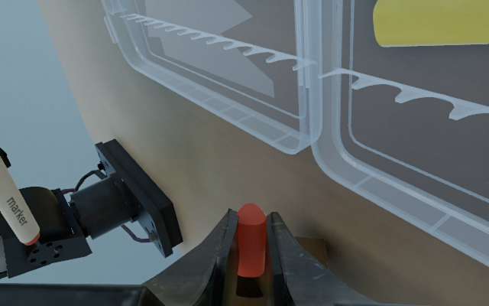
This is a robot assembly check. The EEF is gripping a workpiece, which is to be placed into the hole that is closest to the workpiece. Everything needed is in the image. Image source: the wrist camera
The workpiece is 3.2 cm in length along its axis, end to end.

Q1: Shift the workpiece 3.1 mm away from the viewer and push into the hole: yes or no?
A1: No. That move goes the wrong way. Swing the workpiece's rear end 7° to the right and 10° toward the viewer, pivoting on its leading end. Move the workpiece 3.1 mm toward the viewer. Then push it straight in.
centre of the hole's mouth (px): (249, 279)
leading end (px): (249, 266)
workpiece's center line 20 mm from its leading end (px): (250, 235)
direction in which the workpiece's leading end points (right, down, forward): [0.00, 0.79, 0.61]
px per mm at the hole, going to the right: 2.3
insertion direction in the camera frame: [-0.09, 0.66, 0.75]
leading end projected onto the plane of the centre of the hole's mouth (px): (248, 272)
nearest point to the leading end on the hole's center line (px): (250, 273)
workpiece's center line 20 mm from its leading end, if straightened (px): (254, 244)
